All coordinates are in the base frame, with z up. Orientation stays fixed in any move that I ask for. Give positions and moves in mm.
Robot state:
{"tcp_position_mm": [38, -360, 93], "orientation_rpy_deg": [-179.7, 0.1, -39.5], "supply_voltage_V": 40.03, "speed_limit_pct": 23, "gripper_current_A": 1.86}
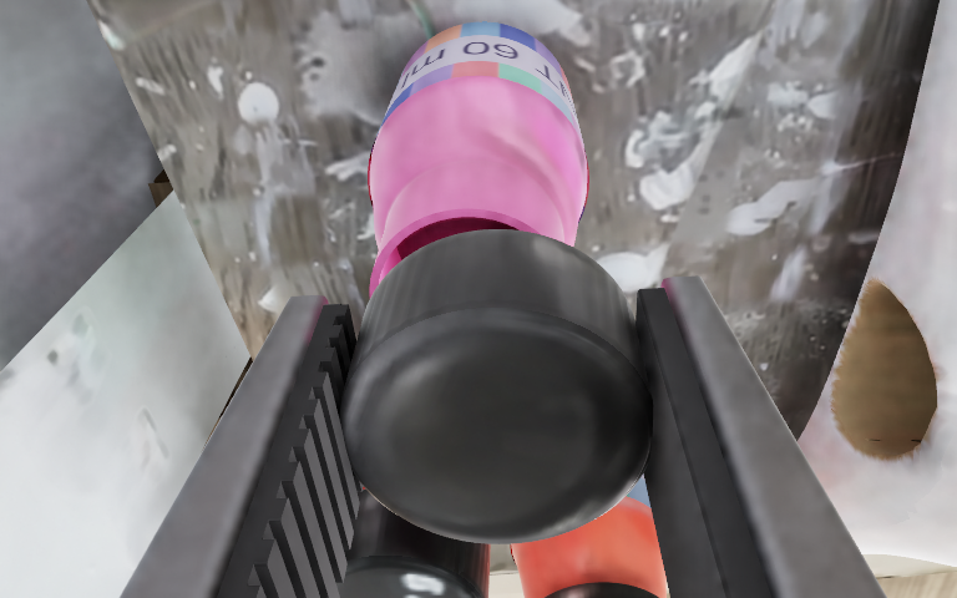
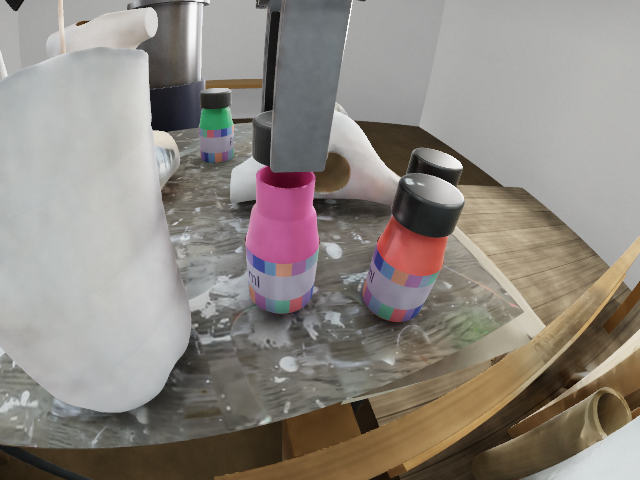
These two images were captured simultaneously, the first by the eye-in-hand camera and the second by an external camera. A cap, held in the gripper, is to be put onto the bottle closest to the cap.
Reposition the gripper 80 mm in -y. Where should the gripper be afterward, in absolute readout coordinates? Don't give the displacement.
[38, -440, 93]
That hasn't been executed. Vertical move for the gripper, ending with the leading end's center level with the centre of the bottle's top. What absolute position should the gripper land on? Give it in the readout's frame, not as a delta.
[38, -360, 84]
